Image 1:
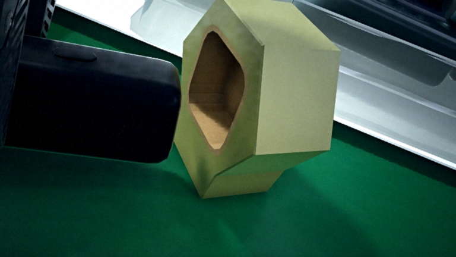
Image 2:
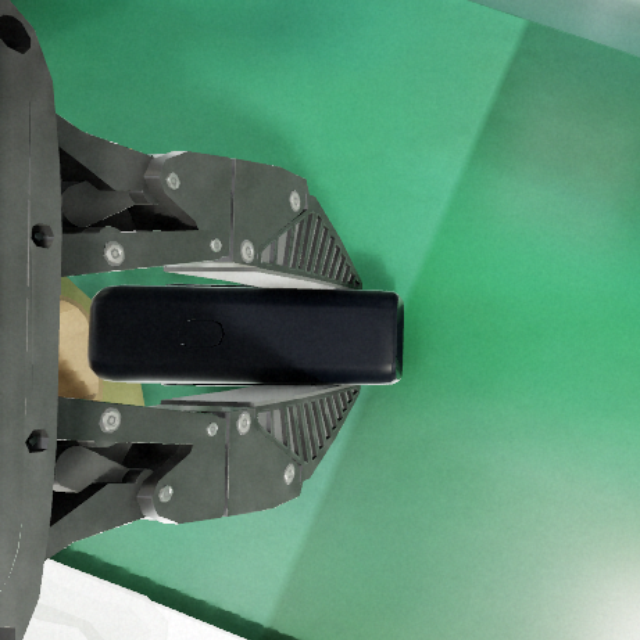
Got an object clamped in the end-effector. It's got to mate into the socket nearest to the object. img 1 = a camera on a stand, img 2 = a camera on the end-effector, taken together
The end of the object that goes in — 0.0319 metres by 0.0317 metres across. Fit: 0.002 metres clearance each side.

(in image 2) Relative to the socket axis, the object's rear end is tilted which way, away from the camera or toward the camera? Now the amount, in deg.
toward, 5°
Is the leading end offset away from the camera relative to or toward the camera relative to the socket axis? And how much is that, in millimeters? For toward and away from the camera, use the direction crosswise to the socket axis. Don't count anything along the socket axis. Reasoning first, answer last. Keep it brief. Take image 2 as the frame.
Image 2: leading end at (115, 334), socket at (51, 346)
Image 1: leading end at (175, 113), socket at (213, 90)
Let g be the gap along the axis, d the offset away from image 2's camera, and s the offset downward in image 2
s ≈ 2.0 mm
In image 2 it looks 16.5 mm out along the axis: 0.82 g + 0.57 d = 16.5
In image 1 it looks 8.8 mm across the axis (down is positive): 0.97 d - 0.23 s = 8.8
Solving: g = 13.5 mm, d = 9.5 mm
Final answer: away, 9.5 mm
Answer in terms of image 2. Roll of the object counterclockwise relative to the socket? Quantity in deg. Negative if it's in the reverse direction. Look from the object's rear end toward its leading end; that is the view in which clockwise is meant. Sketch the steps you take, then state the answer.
Across its leading end, its midline runs from (113, 375) to (117, 293)
Matched to the socket, that would run from (108, 375) to (121, 294)
So it's rolled about 9° counterclockwise
Final answer: 9
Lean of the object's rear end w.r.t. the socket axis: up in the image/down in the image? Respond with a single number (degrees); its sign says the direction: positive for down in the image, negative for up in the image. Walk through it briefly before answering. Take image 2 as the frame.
Leading end at (115, 334)
50 mm back along its center line: (267, 336)
If it were straight, that would be at (261, 292)
The difference has a component of 44.0 px down in the image
At about 2.95 px/mm, that's 44.0 / 2.95 = 14.9 mm
Its rear end leans asin(14.9 / 50) = 17° that way, so its leading end points up in the image
Final answer: 17
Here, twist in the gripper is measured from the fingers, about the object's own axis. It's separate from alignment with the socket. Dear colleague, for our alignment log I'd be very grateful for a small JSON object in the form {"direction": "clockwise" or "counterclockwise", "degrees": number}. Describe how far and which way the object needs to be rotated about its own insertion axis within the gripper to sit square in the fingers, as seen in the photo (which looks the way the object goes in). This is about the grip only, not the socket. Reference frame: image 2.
{"direction": "counterclockwise", "degrees": 3}
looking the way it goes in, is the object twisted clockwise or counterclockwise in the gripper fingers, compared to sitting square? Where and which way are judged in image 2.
clockwise
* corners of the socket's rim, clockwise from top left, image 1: (209, 22), (250, 78), (217, 158), (185, 99)
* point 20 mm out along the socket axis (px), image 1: (162, 89)
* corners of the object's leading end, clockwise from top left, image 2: (86, 287), (144, 298), (140, 374), (81, 376)
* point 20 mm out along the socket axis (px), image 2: (115, 328)
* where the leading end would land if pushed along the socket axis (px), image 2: (74, 346)
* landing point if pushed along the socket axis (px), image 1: (207, 113)
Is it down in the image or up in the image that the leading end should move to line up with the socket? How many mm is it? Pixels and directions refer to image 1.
up, 8.7 mm
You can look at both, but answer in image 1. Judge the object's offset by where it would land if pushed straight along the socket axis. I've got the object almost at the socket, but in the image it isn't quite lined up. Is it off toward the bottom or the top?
bottom
